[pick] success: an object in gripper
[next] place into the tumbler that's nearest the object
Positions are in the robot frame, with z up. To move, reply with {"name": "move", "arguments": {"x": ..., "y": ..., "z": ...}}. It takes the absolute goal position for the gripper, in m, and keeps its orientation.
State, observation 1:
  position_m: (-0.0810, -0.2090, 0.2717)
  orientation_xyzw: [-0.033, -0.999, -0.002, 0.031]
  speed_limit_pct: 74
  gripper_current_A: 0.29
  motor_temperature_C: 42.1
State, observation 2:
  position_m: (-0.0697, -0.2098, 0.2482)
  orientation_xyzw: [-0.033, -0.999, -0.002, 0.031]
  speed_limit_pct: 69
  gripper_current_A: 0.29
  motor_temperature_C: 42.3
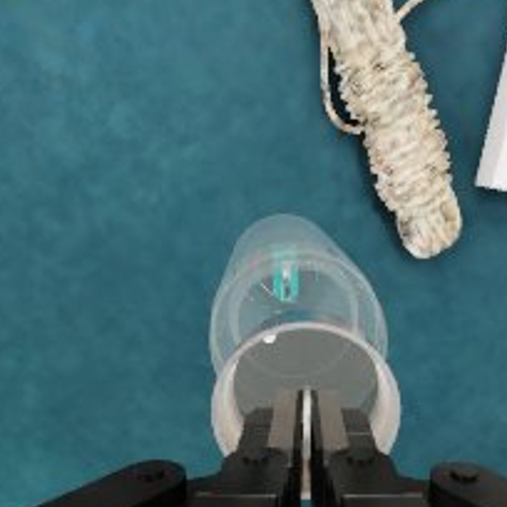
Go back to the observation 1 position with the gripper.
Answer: {"name": "move", "arguments": {"x": -0.0810, "y": -0.2090, "z": 0.2717}}
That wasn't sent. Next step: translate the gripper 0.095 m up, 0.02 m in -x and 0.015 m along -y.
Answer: {"name": "move", "arguments": {"x": -0.0897, "y": -0.2248, "z": 0.3432}}
